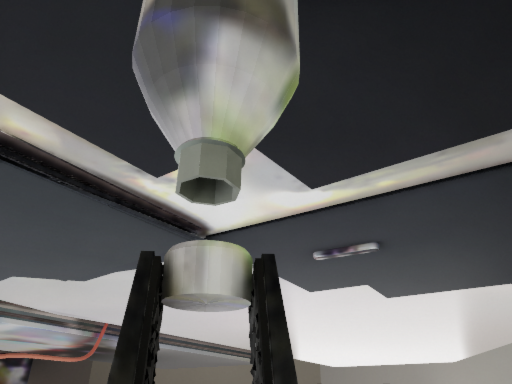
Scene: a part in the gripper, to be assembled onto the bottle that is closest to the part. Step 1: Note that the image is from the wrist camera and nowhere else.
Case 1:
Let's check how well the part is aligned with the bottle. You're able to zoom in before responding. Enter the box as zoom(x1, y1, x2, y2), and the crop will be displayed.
zoom(100, 160, 290, 350)
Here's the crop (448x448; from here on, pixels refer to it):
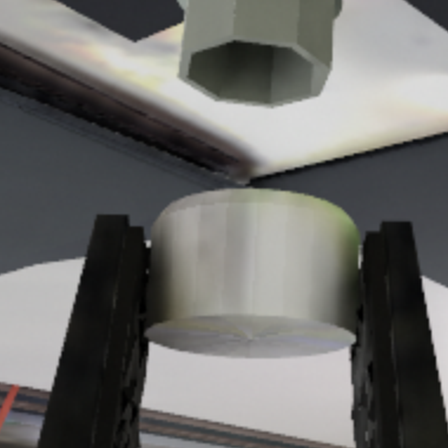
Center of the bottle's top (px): (254, 73)
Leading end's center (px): (257, 220)
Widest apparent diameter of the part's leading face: 200 px
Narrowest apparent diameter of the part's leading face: 63 px
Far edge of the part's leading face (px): (254, 248)
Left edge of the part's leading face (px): (156, 216)
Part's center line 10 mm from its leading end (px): (253, 291)
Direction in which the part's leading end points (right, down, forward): [0.00, -0.90, 0.44]
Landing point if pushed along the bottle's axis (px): (267, 79)
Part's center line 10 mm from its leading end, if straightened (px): (252, 290)

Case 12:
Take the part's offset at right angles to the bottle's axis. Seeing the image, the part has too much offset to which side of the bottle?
The right

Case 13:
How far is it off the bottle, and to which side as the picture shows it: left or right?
2.1 mm to the right

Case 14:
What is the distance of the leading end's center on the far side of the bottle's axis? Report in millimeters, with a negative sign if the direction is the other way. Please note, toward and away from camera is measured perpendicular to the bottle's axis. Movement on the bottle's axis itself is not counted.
1.5

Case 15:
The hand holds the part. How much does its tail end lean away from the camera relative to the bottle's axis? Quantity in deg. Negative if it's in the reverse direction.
1
